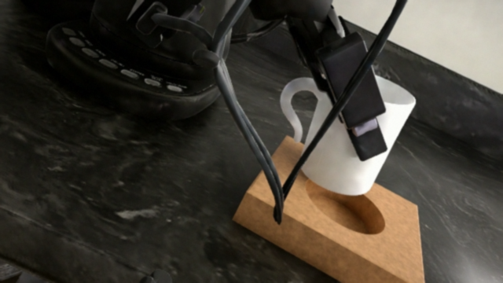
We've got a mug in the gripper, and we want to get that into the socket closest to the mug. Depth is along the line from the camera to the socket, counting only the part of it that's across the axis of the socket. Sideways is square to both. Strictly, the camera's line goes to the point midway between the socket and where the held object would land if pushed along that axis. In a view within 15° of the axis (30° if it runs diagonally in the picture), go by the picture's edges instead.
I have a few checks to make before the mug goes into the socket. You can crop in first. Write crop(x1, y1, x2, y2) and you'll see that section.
crop(260, 113, 430, 283)
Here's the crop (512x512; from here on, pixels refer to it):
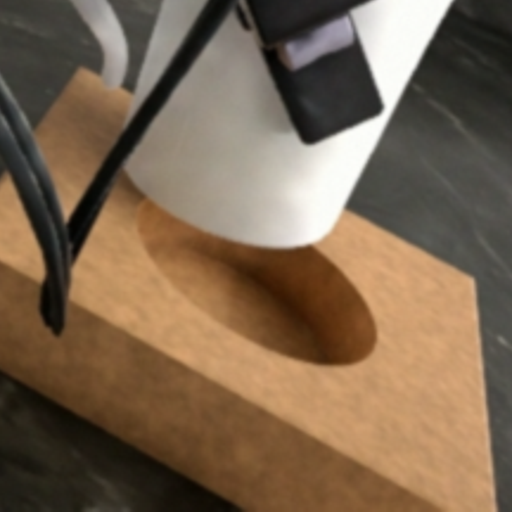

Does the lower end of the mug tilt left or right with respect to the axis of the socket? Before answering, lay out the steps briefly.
Lower end at (223, 184)
30 mm back along its center line: (260, 94)
If it were straight, that would be at (275, 99)
The difference has a component of 14.5 px left
At about 3.68 px/mm, that's 14.5 / 3.68 = 3.9 mm
Its rear end leans asin(3.9 / 30) = 7° that way, so its lower end points right
Final answer: right

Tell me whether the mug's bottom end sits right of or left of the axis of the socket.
left

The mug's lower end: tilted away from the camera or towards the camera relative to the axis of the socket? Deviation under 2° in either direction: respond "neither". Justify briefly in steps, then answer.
If it were straight, the mug would be seen about 67° from end-on
It's seen about 63° from end-on
Its rear end leans 67 - 63 = 4° towards the camera, so its lower end points away from the camera
Final answer: away

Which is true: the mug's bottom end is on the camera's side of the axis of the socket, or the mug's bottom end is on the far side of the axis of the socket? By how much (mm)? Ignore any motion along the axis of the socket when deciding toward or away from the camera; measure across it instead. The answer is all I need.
28.0 mm to the far side

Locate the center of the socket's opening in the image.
(256, 271)

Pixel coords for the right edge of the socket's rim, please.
(375, 344)

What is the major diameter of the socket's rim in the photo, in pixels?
275

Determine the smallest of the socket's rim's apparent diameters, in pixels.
116

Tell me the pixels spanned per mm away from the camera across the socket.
1.6

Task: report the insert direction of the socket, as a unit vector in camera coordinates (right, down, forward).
[-0.39, 0.82, 0.42]

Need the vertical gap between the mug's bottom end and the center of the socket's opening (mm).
4.5

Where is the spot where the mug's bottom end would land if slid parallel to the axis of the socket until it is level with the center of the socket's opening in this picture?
(216, 196)
